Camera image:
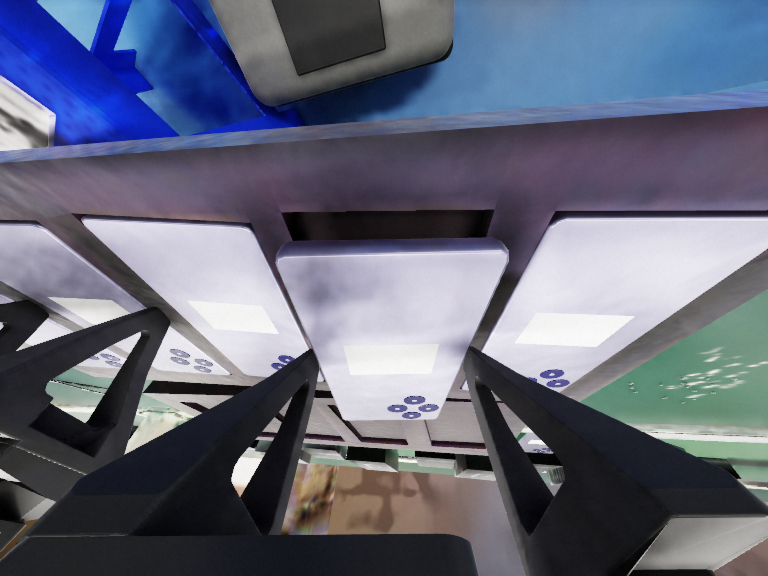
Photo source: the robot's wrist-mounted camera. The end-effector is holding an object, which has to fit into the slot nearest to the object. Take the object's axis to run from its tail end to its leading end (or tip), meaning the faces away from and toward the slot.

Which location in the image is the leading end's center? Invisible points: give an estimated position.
[390, 359]

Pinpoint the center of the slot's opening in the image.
[390, 334]

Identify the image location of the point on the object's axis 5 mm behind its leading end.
[390, 367]

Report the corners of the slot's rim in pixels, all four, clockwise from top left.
[279, 211], [496, 208], [439, 387], [351, 381]

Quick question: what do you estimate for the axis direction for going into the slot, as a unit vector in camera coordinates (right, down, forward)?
[0.08, -0.72, 0.68]

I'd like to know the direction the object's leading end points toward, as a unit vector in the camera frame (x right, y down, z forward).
[-0.01, -0.69, 0.73]

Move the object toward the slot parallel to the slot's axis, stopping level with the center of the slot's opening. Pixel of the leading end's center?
[391, 336]

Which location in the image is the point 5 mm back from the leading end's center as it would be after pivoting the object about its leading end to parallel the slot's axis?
[389, 368]

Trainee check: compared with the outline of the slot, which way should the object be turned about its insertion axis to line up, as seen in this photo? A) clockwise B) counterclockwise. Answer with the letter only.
B

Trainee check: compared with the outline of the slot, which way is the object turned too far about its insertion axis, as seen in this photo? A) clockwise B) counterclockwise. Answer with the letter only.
A

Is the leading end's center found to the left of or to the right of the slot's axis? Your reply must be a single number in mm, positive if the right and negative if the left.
0.7

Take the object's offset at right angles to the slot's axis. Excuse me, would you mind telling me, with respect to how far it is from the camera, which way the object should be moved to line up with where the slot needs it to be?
Nearer the camera

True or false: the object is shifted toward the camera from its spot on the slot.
False

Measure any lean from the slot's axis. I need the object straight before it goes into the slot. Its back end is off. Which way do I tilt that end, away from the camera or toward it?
Away from the camera.

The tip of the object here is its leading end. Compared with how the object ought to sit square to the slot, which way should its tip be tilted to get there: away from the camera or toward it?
Toward it
